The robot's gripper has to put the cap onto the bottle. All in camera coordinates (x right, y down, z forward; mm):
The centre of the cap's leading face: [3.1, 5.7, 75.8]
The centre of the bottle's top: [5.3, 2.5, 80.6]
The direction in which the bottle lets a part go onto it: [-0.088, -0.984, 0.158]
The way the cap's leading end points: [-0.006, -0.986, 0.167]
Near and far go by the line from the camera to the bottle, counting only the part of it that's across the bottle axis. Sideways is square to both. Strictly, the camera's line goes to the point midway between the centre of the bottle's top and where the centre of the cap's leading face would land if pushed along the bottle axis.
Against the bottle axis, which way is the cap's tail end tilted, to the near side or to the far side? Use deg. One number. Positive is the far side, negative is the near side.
-1

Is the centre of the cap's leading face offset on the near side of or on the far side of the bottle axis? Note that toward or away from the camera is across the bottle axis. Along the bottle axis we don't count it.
Near side

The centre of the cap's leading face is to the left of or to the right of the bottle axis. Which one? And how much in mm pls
Left, 2.2 mm

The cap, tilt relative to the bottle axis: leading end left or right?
Right
